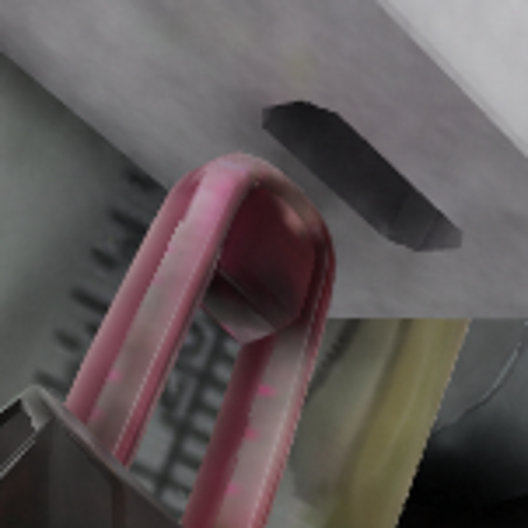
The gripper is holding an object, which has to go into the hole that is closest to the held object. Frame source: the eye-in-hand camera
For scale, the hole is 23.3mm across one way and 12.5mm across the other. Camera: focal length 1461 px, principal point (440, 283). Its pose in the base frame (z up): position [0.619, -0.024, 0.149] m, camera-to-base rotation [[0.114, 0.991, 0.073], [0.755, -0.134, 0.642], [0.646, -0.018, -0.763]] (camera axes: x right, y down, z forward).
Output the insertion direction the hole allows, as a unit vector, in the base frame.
[-0.73, 0.68, 0.00]

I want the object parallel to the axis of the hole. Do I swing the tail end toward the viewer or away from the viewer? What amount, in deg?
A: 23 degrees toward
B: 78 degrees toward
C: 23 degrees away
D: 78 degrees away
C

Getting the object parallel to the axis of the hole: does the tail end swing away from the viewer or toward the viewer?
Away

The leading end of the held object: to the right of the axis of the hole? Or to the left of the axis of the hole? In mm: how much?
Left, 6.9 mm

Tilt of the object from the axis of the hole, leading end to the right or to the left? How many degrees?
Left, 7 degrees

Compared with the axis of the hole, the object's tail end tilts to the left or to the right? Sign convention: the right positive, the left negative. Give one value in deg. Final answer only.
7

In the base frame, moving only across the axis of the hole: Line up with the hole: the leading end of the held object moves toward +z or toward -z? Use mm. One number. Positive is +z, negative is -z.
7.0

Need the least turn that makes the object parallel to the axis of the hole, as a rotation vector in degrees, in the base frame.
[16, 17, 4]

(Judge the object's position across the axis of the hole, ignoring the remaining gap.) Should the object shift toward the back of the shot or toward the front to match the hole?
Toward the front

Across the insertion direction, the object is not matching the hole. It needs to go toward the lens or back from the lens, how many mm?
Toward the lens, 4.3 mm.
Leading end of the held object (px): (275, 192)
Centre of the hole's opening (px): (363, 180)
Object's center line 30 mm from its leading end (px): (183, 425)
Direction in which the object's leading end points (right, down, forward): [0.18, -0.70, 0.69]
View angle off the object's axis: 45 degrees
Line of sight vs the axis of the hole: 65 degrees
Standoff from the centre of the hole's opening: 4.0 mm
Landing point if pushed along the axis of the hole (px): (294, 160)
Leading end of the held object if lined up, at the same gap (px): (344, 212)
